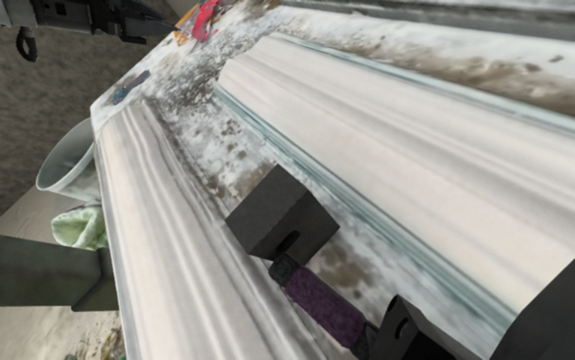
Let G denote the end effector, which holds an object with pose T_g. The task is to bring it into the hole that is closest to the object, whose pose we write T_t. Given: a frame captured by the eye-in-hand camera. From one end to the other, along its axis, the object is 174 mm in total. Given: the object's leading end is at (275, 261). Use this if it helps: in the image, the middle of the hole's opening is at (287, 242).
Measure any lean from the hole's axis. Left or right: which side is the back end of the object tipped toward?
Right
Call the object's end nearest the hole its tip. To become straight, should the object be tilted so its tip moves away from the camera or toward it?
It should be tilted so its tip moves away from the camera.
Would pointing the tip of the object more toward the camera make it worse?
Yes
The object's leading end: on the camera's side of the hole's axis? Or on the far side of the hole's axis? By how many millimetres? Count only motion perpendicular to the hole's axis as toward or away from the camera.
far side, 3.0 mm
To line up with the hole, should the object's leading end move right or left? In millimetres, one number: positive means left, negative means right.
-13.8
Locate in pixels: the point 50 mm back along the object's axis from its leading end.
(341, 319)
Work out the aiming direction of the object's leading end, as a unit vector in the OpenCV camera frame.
[-0.76, -0.49, 0.44]
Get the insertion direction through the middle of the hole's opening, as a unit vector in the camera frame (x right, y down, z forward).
[-0.60, -0.53, 0.59]
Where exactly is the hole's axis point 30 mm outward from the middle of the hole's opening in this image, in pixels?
(318, 278)
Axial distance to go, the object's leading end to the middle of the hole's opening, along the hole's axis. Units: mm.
2.3 mm
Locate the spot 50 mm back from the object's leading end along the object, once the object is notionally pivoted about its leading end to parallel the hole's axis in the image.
(330, 333)
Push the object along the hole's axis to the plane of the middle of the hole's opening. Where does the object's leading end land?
(273, 258)
